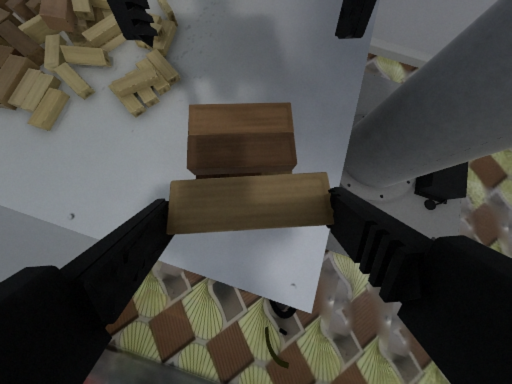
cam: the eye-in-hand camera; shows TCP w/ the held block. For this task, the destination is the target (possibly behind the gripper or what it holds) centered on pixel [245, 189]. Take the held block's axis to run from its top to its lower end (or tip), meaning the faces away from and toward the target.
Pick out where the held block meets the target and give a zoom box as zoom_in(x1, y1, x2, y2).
zoom_in(140, 130, 340, 330)
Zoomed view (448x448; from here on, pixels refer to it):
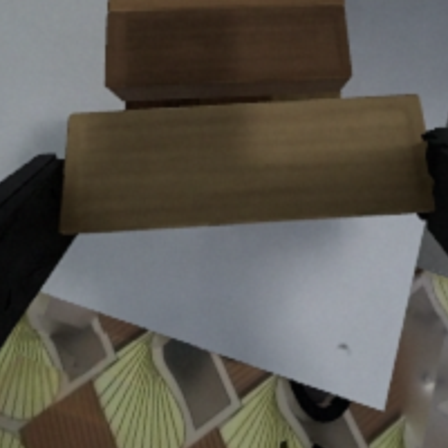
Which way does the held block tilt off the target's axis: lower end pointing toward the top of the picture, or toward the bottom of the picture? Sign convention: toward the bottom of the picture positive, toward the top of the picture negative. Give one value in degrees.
4
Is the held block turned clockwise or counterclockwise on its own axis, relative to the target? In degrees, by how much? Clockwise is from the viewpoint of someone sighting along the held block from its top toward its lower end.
Counterclockwise, 1 degree
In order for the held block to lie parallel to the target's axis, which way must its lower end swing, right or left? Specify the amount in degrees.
Left, 2 degrees
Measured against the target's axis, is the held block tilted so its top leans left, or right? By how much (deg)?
Left, 2 degrees
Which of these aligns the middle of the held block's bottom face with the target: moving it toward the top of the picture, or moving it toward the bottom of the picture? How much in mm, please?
Up, 14.2 mm
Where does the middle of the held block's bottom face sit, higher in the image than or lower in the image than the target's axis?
Lower
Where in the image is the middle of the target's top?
(235, 132)
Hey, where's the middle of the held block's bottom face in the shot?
(250, 171)
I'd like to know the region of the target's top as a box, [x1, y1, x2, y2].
[196, 94, 275, 173]
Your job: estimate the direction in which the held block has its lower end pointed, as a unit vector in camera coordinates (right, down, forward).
[0.00, 0.26, 0.97]
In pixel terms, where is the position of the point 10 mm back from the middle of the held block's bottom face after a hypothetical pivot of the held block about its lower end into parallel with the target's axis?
(250, 166)
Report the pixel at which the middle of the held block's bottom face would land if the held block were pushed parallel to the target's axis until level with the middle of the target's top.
(249, 180)
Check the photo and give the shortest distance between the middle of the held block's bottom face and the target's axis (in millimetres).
14.8 mm
